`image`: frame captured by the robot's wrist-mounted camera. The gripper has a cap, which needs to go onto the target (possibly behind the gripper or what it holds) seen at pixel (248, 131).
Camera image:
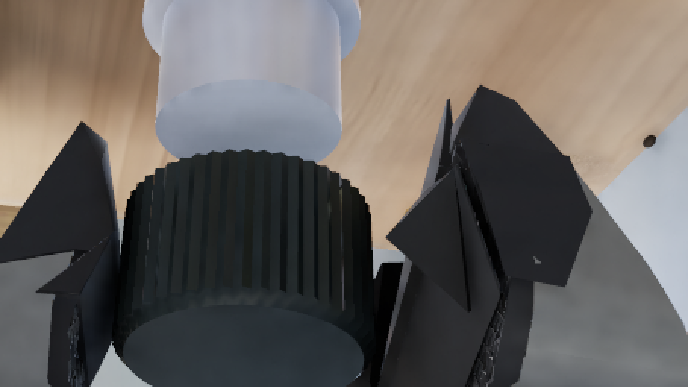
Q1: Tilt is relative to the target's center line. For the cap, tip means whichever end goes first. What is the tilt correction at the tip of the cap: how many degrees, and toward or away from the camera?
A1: 4° toward the camera
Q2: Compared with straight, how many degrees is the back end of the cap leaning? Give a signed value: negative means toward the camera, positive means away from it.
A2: -4°
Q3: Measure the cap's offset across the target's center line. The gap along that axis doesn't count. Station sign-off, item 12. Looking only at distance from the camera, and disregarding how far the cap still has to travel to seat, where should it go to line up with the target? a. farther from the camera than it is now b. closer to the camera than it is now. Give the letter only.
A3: a
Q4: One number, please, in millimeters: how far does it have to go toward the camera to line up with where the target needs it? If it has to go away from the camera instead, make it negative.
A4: -5 mm
